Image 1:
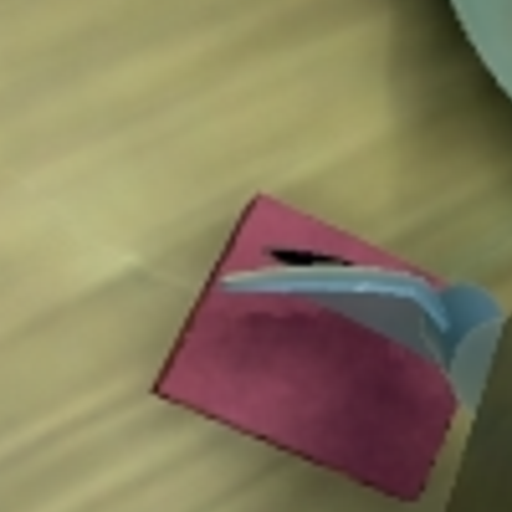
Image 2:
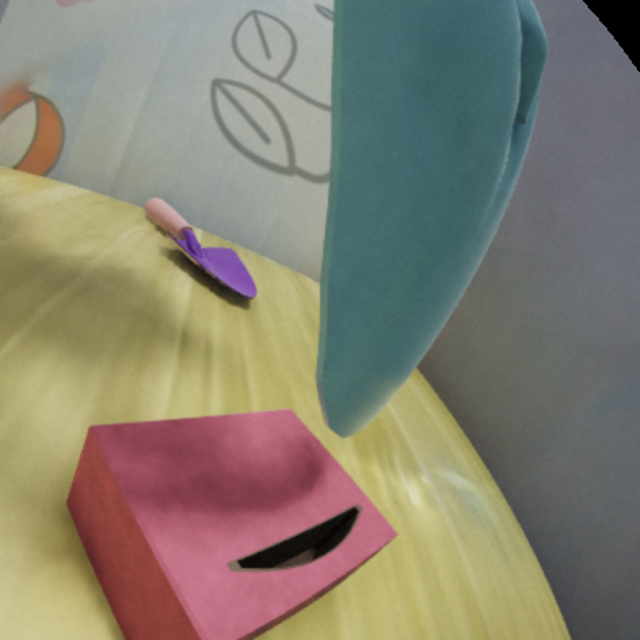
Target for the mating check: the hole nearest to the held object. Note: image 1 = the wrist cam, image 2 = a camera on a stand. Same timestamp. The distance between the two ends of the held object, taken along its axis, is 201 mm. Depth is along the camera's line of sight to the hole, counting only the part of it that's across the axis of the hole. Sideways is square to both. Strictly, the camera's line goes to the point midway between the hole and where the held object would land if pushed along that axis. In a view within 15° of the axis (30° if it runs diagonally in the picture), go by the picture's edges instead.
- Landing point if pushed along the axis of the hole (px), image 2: [291, 502]
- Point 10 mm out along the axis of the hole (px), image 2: [346, 512]
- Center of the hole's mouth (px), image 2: [316, 542]
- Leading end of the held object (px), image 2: [346, 434]
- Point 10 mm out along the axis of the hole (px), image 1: [367, 277]
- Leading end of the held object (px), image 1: [351, 315]
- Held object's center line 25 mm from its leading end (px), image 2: [414, 315]
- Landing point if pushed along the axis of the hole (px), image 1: [333, 321]
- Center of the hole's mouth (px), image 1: [357, 281]

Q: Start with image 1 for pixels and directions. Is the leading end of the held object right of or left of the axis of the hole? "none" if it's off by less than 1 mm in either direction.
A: Left

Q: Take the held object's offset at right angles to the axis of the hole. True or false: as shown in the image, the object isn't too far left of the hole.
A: False

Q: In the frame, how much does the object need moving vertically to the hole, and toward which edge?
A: 9.0 mm, toward the top edge
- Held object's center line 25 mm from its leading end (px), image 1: [379, 318]

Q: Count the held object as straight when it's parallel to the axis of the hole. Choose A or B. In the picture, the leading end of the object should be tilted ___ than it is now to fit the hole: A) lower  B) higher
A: A

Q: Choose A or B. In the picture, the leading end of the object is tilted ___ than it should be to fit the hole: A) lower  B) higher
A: B

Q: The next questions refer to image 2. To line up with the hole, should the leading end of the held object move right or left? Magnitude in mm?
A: 9.7 mm right
